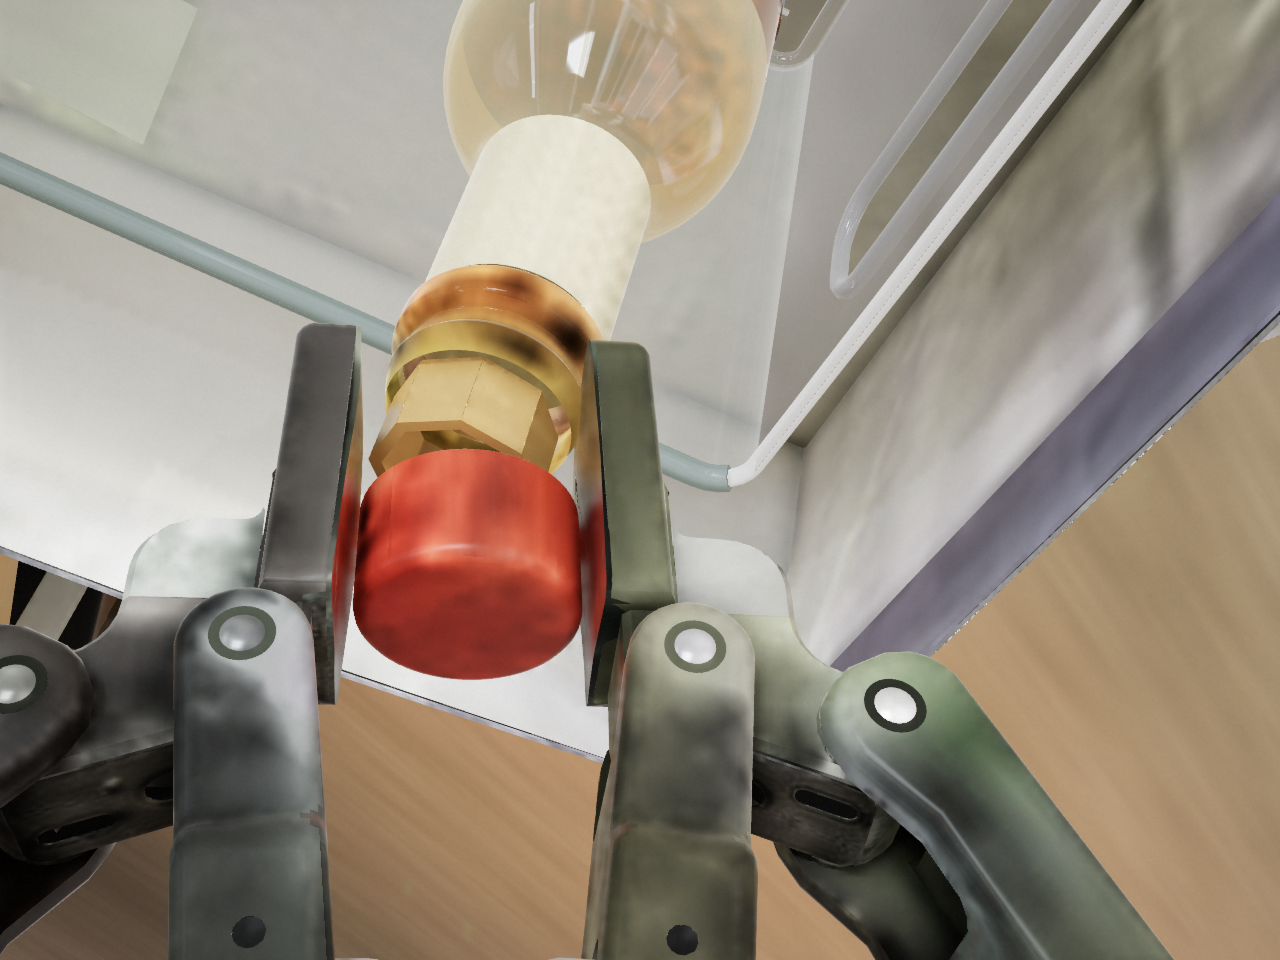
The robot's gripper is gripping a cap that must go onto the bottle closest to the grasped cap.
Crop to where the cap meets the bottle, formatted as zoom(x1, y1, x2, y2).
zoom(280, 360, 620, 700)
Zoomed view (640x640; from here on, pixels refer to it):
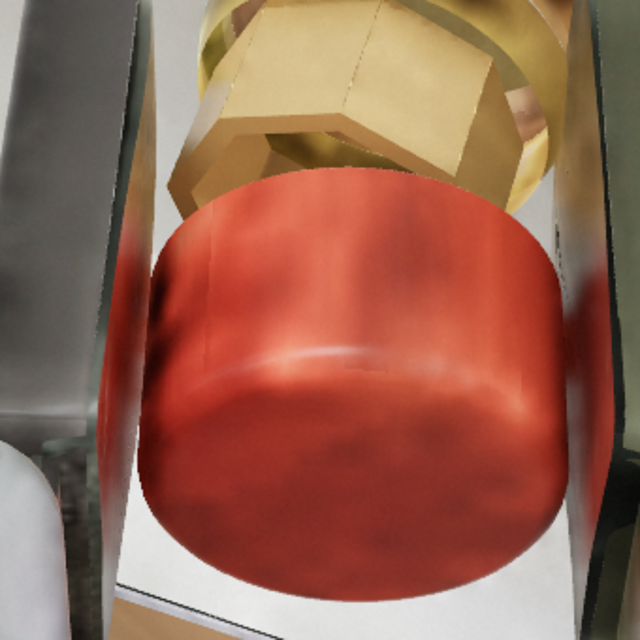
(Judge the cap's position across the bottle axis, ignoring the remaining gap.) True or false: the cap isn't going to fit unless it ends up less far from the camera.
True
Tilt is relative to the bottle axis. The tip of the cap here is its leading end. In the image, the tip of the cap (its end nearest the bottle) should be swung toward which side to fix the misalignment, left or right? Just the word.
right
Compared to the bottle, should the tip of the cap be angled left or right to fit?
Right.
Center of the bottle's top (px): [329, 226]
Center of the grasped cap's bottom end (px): [357, 300]
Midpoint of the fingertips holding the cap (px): [363, 61]
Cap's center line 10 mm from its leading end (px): [352, 439]
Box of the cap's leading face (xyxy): [150, 166, 561, 421]
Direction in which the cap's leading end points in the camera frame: [-0.04, -0.77, 0.63]
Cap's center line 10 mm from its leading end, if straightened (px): [313, 430]
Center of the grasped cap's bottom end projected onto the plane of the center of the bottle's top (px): [373, 254]
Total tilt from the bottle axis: 13°
